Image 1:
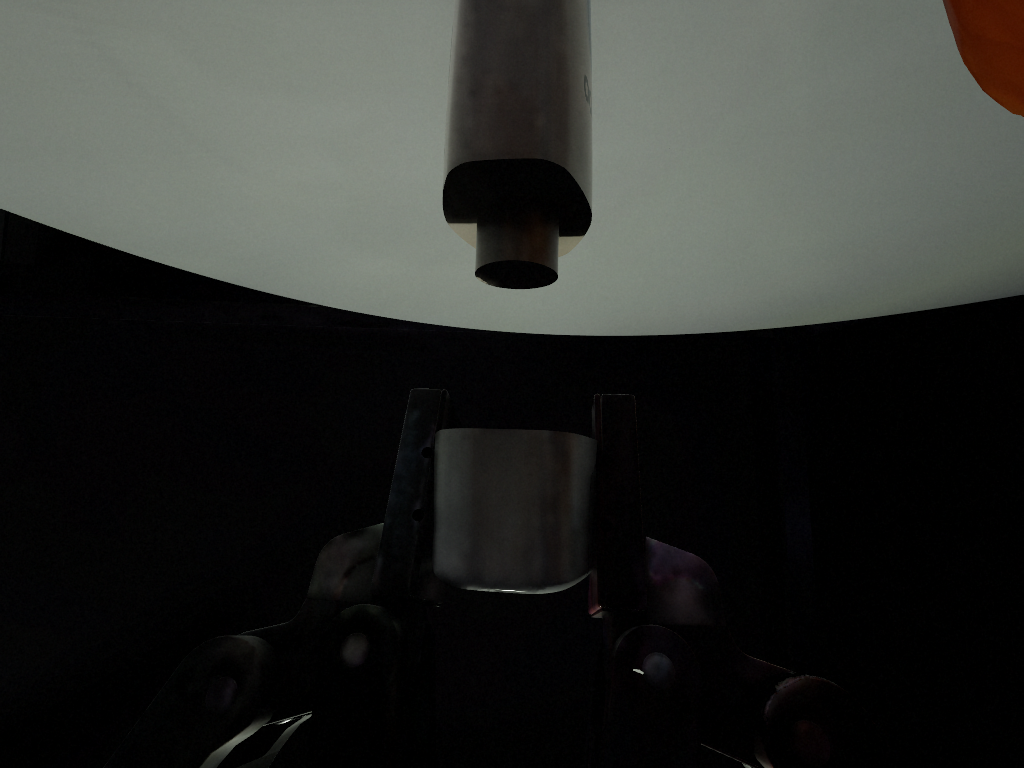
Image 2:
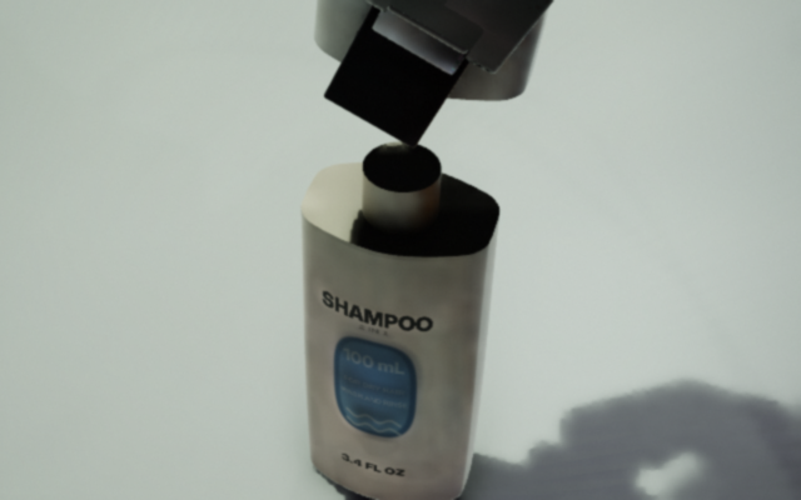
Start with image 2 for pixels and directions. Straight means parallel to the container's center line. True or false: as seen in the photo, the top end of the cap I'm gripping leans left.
False
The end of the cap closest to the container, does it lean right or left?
It leans left.
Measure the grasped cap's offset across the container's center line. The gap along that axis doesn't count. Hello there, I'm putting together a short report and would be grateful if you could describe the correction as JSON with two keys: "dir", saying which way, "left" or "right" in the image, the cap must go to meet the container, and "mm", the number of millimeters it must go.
{"dir": "left", "mm": 4.1}
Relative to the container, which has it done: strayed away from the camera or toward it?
toward
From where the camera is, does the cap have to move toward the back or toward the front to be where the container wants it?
back
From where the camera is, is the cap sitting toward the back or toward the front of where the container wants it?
front
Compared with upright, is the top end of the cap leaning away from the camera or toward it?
toward
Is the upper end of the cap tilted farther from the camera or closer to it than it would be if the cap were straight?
closer
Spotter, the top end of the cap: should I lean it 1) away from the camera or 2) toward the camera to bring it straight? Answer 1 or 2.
1
